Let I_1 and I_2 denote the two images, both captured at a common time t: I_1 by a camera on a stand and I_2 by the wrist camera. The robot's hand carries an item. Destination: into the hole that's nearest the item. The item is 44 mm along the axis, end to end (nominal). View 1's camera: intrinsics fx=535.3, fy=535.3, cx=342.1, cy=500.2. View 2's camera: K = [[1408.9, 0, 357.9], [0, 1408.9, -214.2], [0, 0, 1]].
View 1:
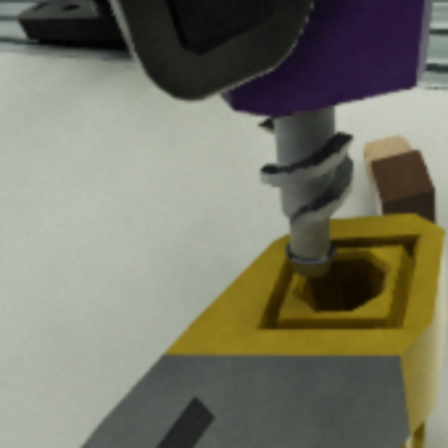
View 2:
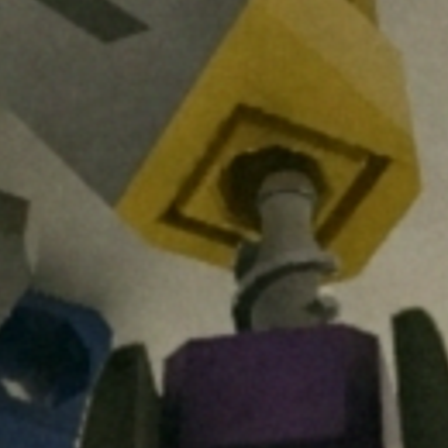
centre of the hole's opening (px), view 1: [341, 280]
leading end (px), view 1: [311, 268]
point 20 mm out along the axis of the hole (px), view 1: [309, 124]
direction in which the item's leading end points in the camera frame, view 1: [0.00, 0.55, 0.84]
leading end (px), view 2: [287, 182]
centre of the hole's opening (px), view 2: [271, 191]
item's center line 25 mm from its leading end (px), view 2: [284, 400]
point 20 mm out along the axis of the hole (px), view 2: [276, 335]
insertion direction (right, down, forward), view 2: [-0.08, -0.49, 0.87]
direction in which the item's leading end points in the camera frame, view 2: [-0.03, -0.64, 0.77]
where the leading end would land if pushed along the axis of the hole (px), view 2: [286, 167]
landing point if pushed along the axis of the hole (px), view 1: [315, 282]

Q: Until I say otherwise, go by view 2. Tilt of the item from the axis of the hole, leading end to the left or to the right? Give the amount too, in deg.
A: right, 3 degrees

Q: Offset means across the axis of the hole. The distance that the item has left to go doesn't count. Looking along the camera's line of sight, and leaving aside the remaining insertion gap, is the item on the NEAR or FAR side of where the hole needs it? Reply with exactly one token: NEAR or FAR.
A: NEAR

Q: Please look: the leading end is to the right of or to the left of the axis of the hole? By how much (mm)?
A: right, 1.8 mm

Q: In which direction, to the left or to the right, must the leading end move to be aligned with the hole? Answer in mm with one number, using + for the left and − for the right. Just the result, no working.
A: 1.8

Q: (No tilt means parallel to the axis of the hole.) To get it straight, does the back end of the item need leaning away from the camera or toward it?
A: Toward the camera

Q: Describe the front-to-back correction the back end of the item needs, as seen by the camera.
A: Leaning toward the camera
